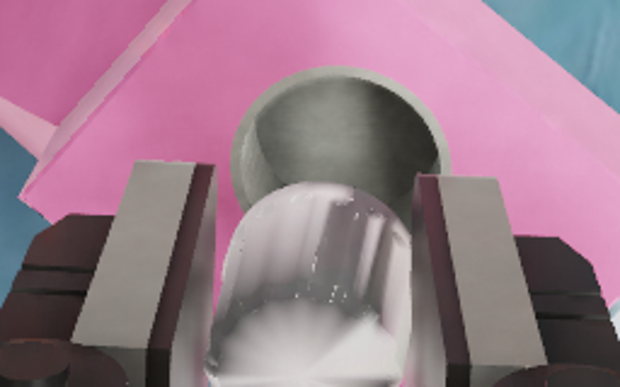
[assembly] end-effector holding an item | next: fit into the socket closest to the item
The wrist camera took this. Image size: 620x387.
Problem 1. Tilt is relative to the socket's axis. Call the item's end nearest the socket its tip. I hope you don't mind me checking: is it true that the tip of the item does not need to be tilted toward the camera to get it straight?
No
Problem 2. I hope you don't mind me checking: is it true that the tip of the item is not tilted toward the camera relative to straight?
Yes
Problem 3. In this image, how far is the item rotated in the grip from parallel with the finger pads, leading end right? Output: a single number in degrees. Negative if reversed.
+5
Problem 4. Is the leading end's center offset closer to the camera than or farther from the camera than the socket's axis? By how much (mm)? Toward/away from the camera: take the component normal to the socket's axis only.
1.6 mm farther
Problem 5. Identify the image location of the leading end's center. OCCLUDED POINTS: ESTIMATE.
[322, 272]
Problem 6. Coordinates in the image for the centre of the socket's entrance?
[340, 169]
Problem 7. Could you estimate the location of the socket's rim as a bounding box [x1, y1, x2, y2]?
[241, 76, 440, 260]
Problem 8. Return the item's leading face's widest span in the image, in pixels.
196
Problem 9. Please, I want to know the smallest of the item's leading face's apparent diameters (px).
179
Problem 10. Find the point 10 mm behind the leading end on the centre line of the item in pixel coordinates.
[311, 327]
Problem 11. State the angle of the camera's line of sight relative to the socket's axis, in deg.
26
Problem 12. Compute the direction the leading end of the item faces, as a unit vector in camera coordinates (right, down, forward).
[0.09, -0.20, 0.98]
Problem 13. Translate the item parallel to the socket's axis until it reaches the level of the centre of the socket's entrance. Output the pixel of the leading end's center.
[339, 184]
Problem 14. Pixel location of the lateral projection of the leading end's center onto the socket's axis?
[324, 256]
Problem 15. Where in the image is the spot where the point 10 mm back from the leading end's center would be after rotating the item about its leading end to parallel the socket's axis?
[311, 333]
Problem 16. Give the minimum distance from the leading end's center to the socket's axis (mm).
1.6
